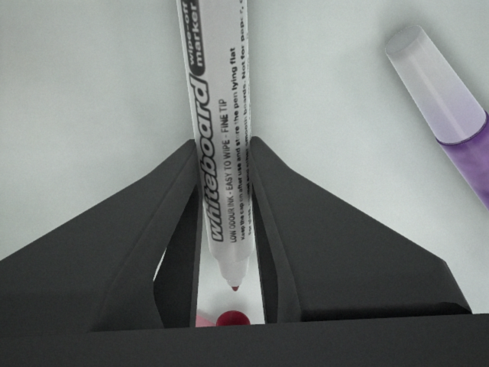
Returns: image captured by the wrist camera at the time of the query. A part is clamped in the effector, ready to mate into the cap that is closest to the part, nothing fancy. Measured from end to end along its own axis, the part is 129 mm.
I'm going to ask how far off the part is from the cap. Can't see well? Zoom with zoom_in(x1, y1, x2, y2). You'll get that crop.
zoom_in(160, 197, 330, 367)
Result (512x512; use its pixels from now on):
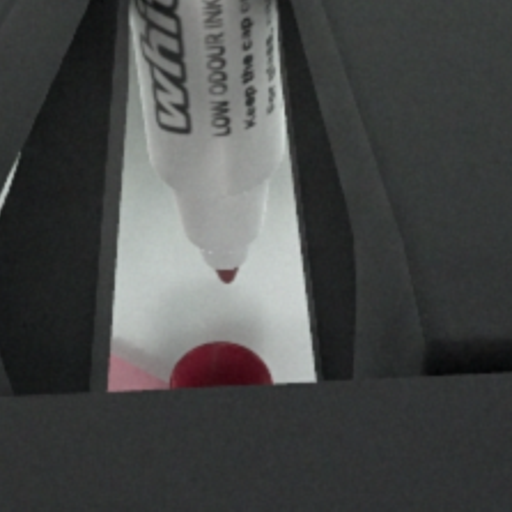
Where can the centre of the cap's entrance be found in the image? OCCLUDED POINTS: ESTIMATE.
[221, 385]
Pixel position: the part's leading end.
[227, 282]
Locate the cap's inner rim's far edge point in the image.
[224, 345]
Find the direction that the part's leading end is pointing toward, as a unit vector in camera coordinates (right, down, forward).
[0.04, 0.81, 0.58]
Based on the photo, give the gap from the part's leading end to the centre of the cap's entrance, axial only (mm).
25.5 mm
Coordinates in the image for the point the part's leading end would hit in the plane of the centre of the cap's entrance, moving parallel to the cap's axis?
[219, 397]
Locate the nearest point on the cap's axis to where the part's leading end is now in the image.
[230, 270]
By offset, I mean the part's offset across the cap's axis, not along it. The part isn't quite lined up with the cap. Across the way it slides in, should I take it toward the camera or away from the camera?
away
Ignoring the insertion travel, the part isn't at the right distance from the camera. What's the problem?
It's too close to the camera.
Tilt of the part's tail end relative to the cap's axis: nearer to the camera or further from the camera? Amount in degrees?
nearer, 1°
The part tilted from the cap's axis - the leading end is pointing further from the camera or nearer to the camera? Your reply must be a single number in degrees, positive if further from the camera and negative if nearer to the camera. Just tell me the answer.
1
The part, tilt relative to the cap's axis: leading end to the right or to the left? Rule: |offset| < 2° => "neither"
right
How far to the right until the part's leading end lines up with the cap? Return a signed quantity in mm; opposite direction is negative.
0.2
